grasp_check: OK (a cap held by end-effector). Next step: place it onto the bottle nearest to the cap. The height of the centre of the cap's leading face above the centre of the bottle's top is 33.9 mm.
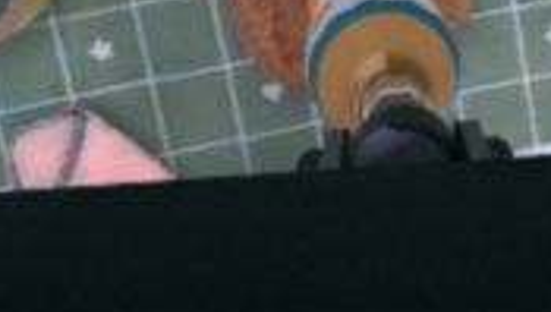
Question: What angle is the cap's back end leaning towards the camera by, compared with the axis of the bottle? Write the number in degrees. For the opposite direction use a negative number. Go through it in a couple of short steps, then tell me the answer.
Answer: Leading end at (403, 150)
10 mm back along its center line: (404, 167)
If it were straight, that would be at (407, 166)
The difference has a component of 0.1 px farther from the camera
At about 3.44 px/mm, that's 0.1 / 3.44 = 0.0 mm
Its back end leans asin(0.0 / 10) = 0° that way
Final answer: 0

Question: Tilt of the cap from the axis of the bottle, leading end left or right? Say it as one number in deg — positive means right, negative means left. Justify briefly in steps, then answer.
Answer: Leading end at (403, 150)
10 mm back along its center line: (404, 167)
If it were straight, that would be at (407, 166)
The difference has a component of 2.8 px left
At about 3.67 px/mm, that's 2.8 / 3.67 = 0.8 mm
Its back end leans asin(0.8 / 10) = 5° that way, so its leading end points right
Final answer: 5

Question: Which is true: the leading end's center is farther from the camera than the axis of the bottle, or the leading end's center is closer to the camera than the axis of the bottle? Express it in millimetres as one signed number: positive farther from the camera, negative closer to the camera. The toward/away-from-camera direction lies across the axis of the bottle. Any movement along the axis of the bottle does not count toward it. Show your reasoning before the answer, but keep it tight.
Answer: Leading end at (403, 150), bottle at (398, 121)
Gap along the axis ≈ 33.9 mm
Pushed straight on, it lands at (391, 104)
Its miss has a component of 18.6 px closer to the camera
Scale that way ≈ 2.83 px/mm
Offset = 18.6 / 2.83 = 6.6 mm
Final answer: -6.6
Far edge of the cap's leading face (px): (415, 196)
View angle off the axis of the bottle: 24°
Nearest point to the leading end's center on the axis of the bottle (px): (411, 170)
